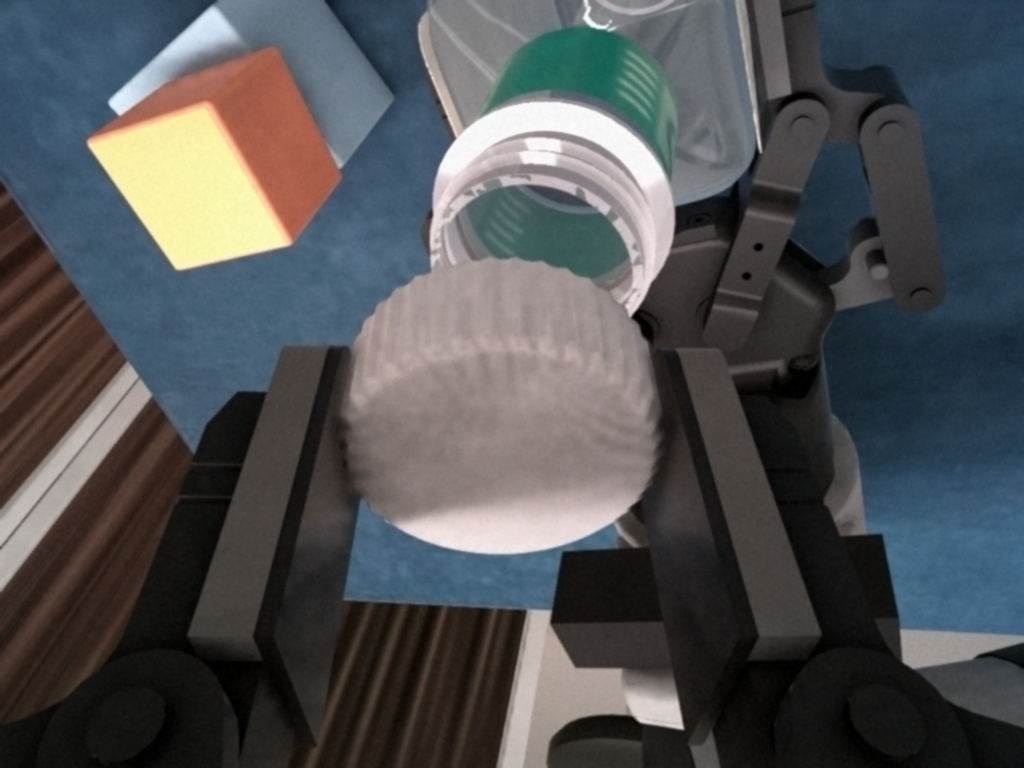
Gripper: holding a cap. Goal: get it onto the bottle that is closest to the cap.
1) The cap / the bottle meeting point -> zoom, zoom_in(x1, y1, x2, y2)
zoom_in(250, 20, 790, 560)
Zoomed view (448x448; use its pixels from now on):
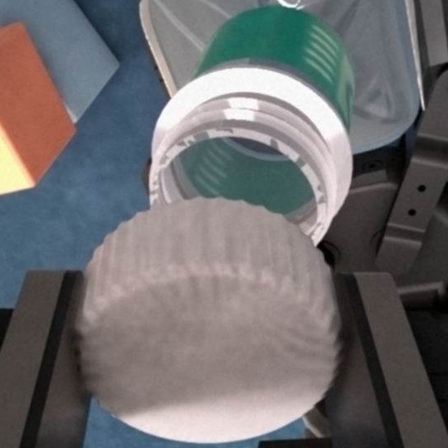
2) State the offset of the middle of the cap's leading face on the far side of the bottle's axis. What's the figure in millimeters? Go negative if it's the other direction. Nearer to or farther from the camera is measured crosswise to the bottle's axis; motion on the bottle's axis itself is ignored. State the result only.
2.6
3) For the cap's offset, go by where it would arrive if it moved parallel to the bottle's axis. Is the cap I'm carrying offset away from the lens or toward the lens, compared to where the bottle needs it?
It's offset away from the lens.
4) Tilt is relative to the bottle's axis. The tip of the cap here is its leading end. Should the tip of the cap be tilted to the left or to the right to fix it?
The tip should be tilted to the right.
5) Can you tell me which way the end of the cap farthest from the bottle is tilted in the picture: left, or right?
Right
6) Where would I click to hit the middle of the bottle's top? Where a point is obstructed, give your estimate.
(235, 211)
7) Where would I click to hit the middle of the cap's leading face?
(208, 299)
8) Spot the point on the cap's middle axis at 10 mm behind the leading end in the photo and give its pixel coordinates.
(208, 348)
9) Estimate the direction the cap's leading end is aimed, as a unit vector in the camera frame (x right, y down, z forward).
[-0.01, -0.68, 0.73]
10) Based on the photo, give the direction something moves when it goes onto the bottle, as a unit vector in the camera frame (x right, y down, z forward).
[0.19, -0.67, 0.72]
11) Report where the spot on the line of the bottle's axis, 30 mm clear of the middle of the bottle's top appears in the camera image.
(198, 336)
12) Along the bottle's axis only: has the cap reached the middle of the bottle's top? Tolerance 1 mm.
no
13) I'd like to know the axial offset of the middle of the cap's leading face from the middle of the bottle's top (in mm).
19.8 mm
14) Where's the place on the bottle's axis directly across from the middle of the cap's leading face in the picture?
(213, 287)
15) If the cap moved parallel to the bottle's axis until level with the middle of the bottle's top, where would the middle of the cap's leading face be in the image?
(231, 222)
